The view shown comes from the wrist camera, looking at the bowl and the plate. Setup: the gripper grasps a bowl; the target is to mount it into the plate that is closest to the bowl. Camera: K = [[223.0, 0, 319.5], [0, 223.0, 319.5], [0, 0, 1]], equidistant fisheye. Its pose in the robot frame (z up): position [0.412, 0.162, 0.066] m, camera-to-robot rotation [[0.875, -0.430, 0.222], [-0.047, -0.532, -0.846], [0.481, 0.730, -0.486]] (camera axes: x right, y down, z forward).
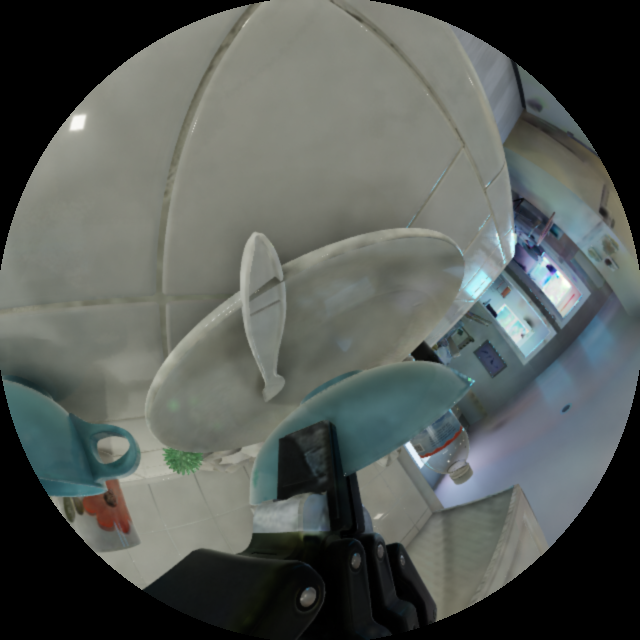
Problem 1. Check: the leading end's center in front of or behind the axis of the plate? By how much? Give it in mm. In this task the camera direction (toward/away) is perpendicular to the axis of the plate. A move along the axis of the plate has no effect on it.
Can't tell exactly from this view: probably between 7 mm in front and 6 mm behind. I'd look again from closer, or from another side.
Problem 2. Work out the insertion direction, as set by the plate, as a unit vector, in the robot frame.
[0.00, 0.00, -1.00]
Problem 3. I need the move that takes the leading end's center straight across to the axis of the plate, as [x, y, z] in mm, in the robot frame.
[1.4, 1.4, 0.0]
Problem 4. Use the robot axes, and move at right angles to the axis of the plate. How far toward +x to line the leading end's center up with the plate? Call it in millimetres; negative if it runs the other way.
+1
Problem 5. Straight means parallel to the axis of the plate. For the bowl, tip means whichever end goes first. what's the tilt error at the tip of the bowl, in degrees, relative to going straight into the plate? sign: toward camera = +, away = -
-4°
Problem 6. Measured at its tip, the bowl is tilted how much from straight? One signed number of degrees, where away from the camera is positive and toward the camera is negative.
+4°
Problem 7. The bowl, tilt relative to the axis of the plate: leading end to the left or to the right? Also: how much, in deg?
2° right
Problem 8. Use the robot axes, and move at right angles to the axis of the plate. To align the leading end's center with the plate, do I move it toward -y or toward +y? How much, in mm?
Hard to tell from this view: somewhere between 4 mm -y and 7 mm +y. I'd look again from closer, or from another side.
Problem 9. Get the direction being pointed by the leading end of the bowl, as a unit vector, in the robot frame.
[0.05, -0.07, -1.00]
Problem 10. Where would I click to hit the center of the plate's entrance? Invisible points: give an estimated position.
(332, 384)
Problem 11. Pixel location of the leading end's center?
(334, 391)
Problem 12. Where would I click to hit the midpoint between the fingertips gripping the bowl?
(313, 435)
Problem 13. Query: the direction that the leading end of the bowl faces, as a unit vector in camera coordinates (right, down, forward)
[-0.44, -0.71, 0.55]
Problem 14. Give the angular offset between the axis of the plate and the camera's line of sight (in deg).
77
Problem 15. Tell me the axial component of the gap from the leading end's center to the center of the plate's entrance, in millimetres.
4
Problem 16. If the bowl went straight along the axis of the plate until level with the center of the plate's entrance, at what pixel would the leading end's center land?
(330, 385)
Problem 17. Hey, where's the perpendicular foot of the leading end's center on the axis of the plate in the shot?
(335, 389)
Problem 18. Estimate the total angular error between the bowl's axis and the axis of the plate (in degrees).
5
